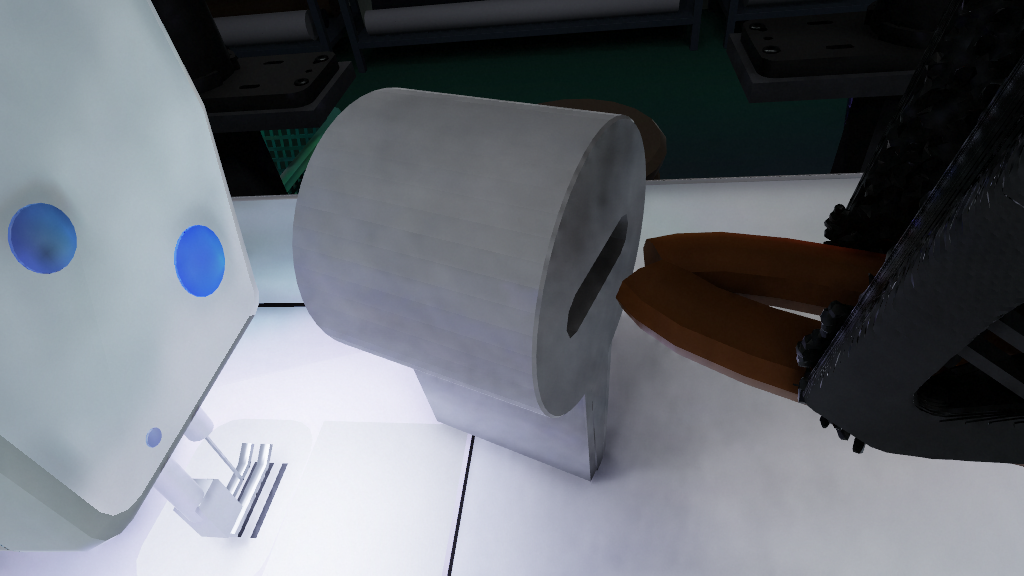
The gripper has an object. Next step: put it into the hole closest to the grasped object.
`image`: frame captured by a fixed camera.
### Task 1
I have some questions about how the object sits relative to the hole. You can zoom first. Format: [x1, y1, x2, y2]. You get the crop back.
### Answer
[450, 60, 850, 460]
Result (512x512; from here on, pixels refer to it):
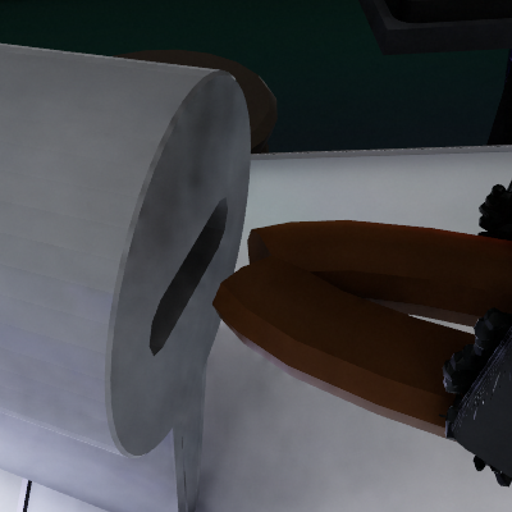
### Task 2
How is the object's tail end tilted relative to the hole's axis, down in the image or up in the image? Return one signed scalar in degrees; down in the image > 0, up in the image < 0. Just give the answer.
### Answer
0.7
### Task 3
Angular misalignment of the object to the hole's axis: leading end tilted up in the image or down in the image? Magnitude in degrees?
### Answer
0.7° up
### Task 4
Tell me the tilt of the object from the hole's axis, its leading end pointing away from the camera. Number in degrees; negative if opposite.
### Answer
1.2
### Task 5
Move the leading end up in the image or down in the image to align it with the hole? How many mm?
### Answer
1 mm down
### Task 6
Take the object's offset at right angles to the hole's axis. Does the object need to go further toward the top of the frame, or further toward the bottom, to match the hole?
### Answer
Further toward the bottom
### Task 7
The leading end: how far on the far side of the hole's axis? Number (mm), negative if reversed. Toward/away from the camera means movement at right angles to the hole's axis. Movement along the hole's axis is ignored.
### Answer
-9
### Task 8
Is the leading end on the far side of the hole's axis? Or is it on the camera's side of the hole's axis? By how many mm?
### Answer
9 mm to the camera's side
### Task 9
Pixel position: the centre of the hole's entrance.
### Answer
(192, 271)
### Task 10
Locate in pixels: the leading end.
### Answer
(230, 271)
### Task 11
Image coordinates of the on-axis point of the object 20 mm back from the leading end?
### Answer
(364, 304)
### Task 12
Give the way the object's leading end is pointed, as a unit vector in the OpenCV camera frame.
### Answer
[-0.88, -0.25, 0.42]
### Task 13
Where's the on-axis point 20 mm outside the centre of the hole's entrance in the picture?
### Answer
(310, 299)
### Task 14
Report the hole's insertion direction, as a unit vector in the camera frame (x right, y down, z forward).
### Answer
[-0.89, -0.24, 0.40]
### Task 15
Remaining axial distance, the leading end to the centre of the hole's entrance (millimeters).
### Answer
8 mm
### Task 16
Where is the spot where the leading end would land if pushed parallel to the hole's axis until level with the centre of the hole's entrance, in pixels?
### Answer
(179, 259)
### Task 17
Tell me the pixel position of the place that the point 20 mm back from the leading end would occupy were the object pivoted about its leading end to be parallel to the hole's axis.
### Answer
(364, 302)
